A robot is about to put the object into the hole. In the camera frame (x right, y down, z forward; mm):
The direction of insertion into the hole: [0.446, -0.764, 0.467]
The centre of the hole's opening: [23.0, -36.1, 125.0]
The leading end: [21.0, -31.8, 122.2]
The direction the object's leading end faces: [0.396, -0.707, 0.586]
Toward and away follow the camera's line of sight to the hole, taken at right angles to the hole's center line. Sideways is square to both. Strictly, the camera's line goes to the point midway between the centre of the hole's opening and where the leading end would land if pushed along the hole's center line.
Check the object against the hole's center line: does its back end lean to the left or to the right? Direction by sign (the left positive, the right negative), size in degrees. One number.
-1.0
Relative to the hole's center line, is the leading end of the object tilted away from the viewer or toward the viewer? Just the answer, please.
Away
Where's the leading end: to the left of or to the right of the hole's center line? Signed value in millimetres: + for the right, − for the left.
0.4
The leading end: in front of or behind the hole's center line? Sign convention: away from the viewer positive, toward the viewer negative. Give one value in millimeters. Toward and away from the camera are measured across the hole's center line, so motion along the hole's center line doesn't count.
-0.3
